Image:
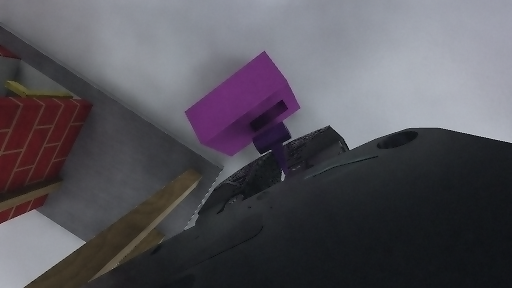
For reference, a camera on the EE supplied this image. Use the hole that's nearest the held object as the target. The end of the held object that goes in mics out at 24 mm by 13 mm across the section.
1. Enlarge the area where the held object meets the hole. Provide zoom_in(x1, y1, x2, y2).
zoom_in(210, 70, 320, 180)
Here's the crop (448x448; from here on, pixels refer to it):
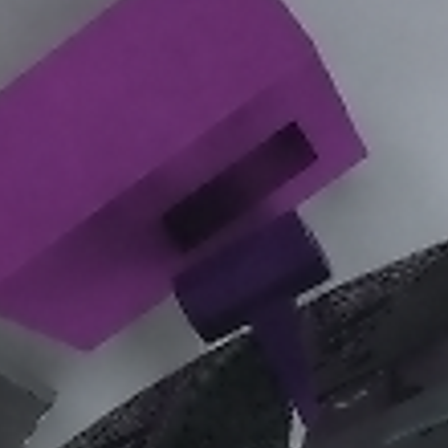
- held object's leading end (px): [234, 243]
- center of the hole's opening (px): [235, 191]
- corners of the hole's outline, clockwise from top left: [144, 227], [294, 119], [319, 159], [182, 256]
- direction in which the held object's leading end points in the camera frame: [-0.48, -0.87, 0.06]
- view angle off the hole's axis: 65°
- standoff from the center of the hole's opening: 4.9 mm
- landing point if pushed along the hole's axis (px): [219, 221]
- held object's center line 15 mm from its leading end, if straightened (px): [280, 314]
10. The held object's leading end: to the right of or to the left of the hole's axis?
left
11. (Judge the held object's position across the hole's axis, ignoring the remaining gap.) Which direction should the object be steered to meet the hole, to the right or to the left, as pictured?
It should be steered to the right.
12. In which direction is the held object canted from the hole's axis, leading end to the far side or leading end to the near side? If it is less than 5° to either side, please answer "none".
near side
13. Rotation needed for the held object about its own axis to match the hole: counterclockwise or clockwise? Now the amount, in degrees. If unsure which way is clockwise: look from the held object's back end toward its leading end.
2° clockwise
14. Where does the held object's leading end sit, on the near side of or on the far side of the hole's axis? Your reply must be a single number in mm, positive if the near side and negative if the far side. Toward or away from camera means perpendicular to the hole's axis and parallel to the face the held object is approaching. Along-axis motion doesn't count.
-6.3
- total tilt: 18°
